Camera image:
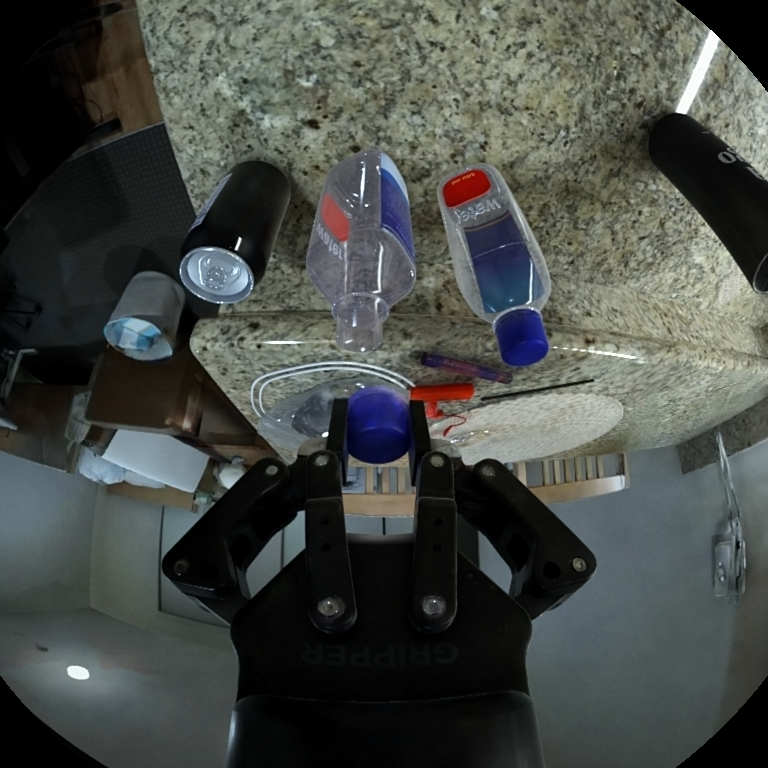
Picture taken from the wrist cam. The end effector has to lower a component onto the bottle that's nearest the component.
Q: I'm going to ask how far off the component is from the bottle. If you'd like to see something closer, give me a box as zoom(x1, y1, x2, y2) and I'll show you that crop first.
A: zoom(250, 310, 460, 520)
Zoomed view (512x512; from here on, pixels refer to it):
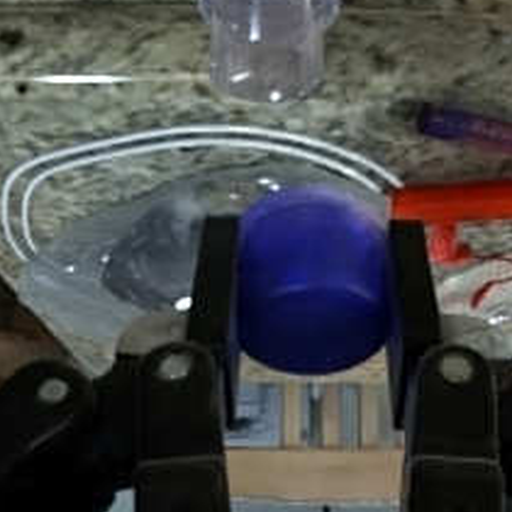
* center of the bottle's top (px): (265, 72)
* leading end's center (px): (310, 241)
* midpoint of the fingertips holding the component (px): (309, 253)
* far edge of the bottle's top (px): (266, 103)
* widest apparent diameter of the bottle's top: 115 px
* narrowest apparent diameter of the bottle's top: 64 px
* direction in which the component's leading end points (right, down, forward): [-0.02, -0.67, 0.74]
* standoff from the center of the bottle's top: 39.2 mm
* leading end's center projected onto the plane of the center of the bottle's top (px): (310, 76)
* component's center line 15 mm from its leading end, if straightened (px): (310, 313)
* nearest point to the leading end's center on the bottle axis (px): (260, 238)

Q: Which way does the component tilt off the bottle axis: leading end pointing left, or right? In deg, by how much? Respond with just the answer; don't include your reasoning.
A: 1° right

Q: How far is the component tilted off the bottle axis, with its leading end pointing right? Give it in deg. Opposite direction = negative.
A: 1

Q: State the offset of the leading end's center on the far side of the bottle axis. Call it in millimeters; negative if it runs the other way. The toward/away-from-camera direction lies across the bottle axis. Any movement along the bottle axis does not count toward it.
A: 1.2

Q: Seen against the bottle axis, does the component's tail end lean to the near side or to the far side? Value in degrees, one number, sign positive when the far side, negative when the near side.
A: -21

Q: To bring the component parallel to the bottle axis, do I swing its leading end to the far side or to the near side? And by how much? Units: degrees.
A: 21° to the near side

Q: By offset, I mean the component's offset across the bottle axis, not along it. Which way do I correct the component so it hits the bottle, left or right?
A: left
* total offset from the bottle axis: 9.8 mm
